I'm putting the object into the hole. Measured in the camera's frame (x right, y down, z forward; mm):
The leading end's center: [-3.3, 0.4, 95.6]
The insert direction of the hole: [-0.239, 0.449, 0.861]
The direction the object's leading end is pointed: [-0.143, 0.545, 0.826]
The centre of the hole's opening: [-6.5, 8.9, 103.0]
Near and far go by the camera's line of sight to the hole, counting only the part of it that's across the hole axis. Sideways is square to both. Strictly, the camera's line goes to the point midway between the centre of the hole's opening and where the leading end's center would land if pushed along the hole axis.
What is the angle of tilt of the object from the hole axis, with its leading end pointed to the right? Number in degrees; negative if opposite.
7.3

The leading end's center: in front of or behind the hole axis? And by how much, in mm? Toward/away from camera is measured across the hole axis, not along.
Behind, 4.1 mm

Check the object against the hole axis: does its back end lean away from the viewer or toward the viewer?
Away
